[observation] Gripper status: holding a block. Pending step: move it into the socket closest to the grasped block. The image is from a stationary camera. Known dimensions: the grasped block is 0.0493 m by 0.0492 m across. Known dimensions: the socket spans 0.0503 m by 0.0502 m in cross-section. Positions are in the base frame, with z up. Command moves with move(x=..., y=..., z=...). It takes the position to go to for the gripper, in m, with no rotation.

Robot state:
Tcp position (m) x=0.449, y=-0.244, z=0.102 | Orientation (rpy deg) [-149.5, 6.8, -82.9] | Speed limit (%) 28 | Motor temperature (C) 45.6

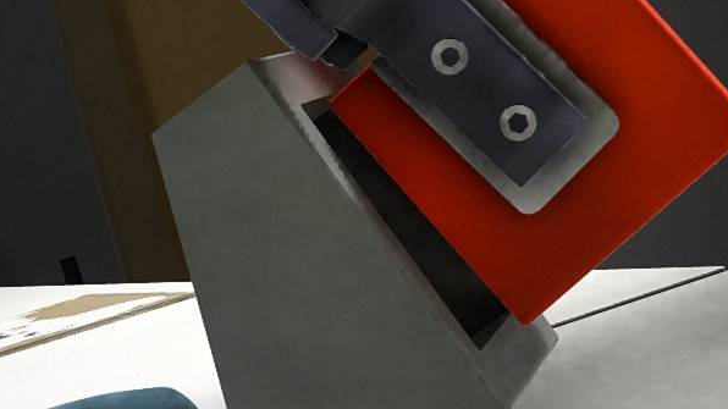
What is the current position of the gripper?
x=0.449, y=-0.244, z=0.102
